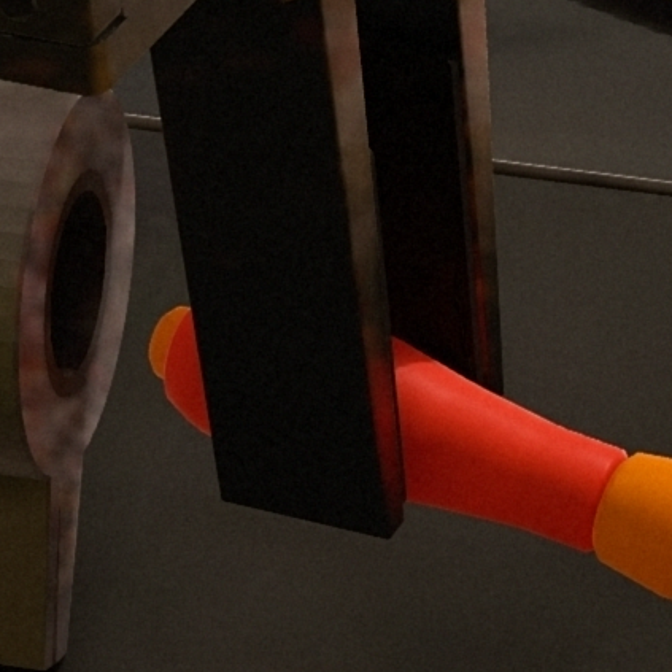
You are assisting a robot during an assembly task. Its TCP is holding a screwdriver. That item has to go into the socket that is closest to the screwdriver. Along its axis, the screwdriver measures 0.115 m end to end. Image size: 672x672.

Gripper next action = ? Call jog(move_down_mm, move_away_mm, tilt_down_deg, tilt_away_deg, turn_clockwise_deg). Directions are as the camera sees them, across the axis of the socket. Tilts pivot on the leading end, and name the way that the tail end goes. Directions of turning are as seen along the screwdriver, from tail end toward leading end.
jog(-5.5, 2.9, -12, 6, 0)
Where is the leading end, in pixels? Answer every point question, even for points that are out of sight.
x=156, y=335
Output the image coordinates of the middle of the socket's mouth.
x=79, y=282
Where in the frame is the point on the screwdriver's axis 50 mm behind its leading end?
x=516, y=468
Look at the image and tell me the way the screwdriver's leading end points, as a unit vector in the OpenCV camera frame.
[-0.87, -0.34, 0.35]
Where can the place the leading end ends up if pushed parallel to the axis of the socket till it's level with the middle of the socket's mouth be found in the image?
x=67, y=324
